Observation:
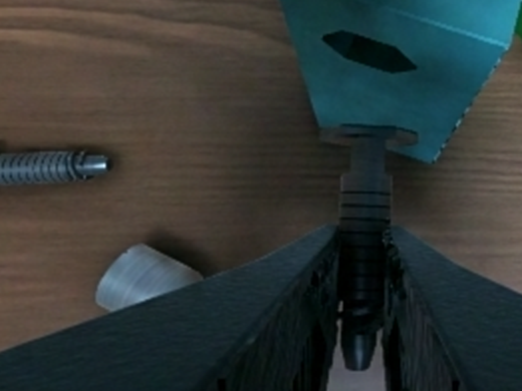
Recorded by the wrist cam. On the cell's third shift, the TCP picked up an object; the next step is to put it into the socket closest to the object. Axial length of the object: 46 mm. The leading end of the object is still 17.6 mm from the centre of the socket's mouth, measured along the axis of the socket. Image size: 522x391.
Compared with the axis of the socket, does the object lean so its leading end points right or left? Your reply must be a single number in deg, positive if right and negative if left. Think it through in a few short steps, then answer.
Leading end at [369, 129]
30 mm back along its center line: [362, 276]
If it were straight, that would be at [318, 269]
The difference has a component of 43.9 px right
At about 5.07 px/mm, that's 43.9 / 5.07 = 8.7 mm
Its tail end leans asin(8.7 / 30) = 17° that way, so its leading end points left
Final answer: -17
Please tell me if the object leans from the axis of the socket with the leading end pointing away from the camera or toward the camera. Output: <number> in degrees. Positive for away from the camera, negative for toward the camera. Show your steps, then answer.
If it were straight, the object would be seen about 73° from end-on
It's seen about 78° from end-on
Its tail end leans 78 - 73 = 5° away from the camera, so its leading end points toward the camera
Final answer: -5
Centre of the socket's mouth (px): [368, 53]
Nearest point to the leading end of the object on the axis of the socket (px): [342, 120]
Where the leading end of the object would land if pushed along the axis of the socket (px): [394, 61]
